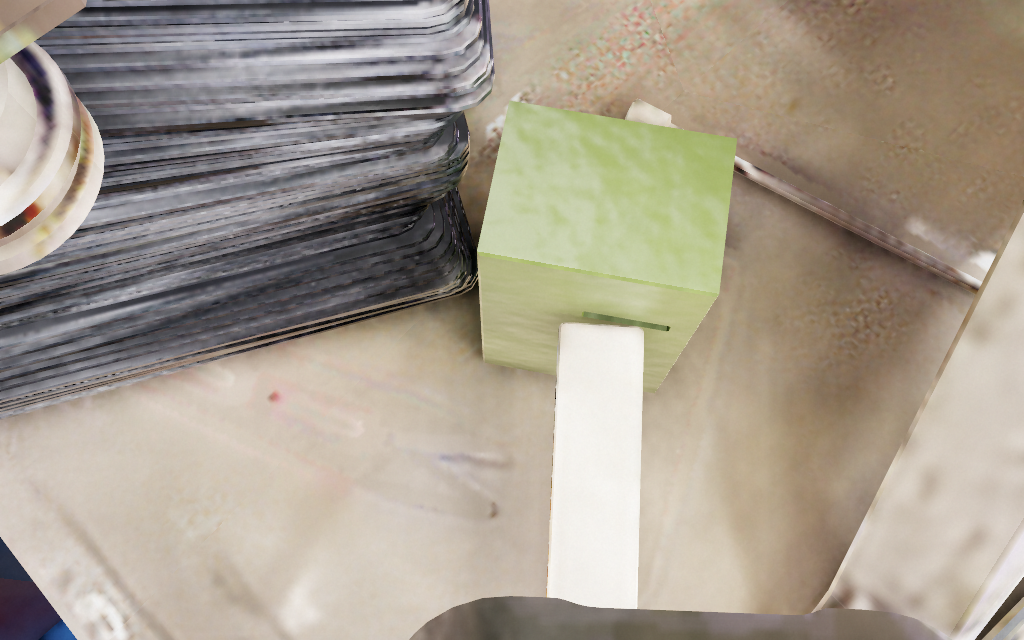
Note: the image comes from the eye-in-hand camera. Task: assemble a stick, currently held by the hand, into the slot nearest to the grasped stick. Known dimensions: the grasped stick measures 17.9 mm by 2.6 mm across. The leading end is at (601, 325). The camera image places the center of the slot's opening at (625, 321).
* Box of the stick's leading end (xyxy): [558, 321, 644, 328]
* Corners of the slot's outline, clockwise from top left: (582, 310), (671, 326), (668, 331), (581, 316)
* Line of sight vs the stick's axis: 79°
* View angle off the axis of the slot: 70°
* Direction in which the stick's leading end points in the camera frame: [0.05, -0.98, 0.20]
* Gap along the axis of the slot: 1.7 mm
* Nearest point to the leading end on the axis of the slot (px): (624, 328)
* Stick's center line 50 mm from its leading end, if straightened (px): (562, 566)
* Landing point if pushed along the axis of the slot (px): (602, 317)
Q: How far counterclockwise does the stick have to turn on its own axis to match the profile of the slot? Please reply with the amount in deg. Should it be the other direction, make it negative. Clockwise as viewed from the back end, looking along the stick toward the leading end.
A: 3
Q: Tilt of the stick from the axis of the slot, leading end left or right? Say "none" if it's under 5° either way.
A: Left
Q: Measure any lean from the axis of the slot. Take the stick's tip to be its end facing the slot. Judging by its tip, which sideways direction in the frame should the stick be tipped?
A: Right
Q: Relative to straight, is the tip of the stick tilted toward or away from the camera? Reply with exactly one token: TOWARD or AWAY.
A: TOWARD
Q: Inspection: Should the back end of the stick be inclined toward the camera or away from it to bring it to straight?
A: The back end should be inclined 8° toward the camera.
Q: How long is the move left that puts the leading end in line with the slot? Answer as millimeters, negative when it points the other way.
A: -4.9
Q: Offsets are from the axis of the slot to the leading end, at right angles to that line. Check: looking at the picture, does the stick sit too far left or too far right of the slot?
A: Too far left
